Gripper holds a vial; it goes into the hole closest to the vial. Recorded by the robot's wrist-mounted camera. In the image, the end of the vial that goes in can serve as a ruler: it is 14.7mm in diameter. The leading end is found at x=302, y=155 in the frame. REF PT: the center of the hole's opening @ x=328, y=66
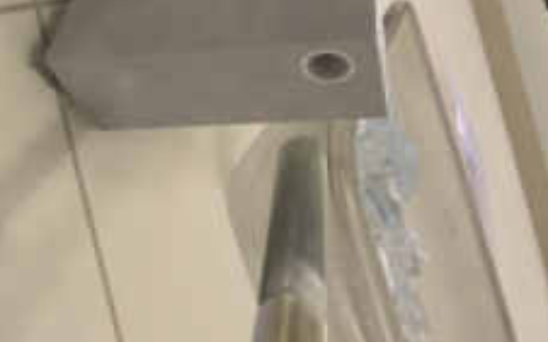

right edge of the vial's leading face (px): x=327, y=156
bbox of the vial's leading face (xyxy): [278, 134, 326, 176]
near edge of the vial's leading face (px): x=303, y=133
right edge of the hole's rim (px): x=350, y=68
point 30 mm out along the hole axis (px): x=325, y=147
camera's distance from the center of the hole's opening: 21.0 cm
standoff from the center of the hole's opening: 35.5 mm
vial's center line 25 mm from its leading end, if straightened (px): x=296, y=242
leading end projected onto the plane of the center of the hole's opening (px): x=309, y=57
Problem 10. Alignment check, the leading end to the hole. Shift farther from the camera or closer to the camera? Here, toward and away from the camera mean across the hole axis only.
farther
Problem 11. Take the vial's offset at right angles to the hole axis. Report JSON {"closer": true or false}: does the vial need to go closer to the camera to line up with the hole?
{"closer": false}
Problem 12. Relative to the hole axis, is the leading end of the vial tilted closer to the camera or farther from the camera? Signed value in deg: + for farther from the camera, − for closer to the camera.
26
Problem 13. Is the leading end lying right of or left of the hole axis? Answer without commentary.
left
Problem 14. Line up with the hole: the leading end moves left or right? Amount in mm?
6.6 mm right
